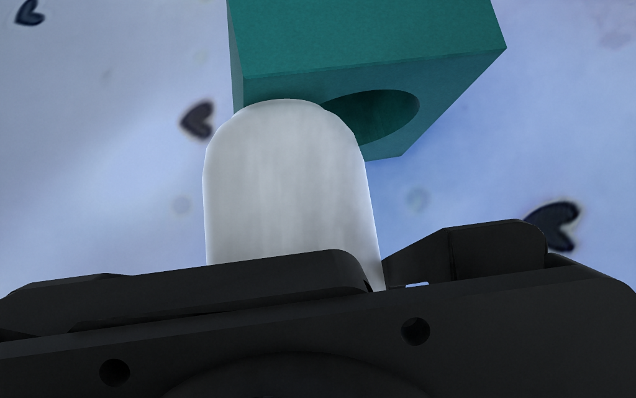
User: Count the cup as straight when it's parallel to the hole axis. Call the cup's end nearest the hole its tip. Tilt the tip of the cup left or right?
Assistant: Left

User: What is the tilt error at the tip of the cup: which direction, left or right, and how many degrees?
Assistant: Right, 5°

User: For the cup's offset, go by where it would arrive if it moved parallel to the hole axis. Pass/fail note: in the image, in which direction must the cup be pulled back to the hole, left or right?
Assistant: Right

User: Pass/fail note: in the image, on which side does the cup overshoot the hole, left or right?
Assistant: Left

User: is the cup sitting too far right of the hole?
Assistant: no

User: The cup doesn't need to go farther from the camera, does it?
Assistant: Yes, it does.
